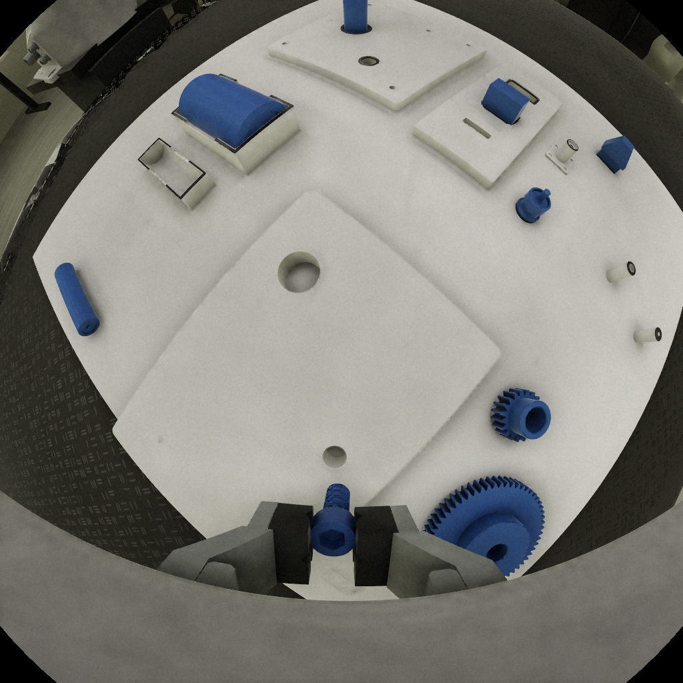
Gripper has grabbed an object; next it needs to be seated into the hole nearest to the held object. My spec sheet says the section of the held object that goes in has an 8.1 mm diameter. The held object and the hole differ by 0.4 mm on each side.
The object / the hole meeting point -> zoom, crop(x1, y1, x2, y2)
crop(270, 430, 410, 570)
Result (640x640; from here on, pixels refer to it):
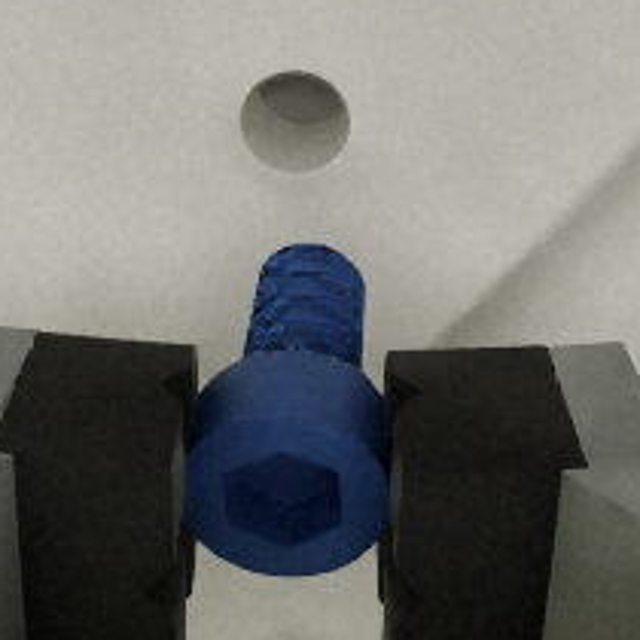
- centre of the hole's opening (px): (294, 123)
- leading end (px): (311, 287)
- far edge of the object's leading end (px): (303, 332)
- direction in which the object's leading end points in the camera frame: [0.05, 0.01, 1.00]
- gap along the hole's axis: 14 mm
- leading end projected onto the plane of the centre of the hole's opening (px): (321, 220)
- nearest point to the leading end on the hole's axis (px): (282, 179)
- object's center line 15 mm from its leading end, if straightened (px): (298, 377)
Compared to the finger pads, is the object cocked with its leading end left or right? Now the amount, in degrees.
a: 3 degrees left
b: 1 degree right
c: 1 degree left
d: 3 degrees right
d
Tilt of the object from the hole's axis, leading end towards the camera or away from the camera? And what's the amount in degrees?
3 degrees towards
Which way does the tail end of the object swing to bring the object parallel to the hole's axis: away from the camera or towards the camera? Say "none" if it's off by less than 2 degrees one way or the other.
towards
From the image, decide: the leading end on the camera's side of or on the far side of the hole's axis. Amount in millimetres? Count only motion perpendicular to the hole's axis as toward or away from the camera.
8 mm to the far side
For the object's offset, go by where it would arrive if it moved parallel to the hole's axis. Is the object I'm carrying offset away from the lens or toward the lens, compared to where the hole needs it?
It's offset away from the lens.
